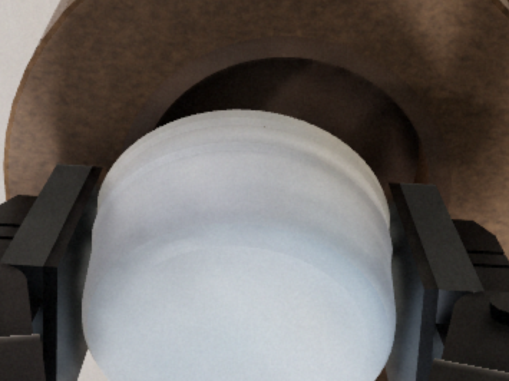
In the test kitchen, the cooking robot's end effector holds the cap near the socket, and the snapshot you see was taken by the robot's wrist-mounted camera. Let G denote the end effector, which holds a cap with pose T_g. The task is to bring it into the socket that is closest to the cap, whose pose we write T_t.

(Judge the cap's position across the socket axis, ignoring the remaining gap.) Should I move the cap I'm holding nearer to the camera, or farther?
I should move it farther.

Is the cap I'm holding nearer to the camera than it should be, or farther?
It's nearer than it should be.

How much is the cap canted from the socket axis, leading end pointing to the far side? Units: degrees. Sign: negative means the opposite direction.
-10
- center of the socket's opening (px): (283, 190)
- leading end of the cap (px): (241, 227)
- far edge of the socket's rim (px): (283, 312)
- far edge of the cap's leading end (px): (244, 331)
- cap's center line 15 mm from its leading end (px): (238, 306)
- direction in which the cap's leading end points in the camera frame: [0.05, -0.54, 0.84]
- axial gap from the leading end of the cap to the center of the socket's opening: 12.0 mm
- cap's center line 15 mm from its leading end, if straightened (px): (240, 289)
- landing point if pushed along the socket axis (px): (242, 186)
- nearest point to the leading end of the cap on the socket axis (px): (285, 232)
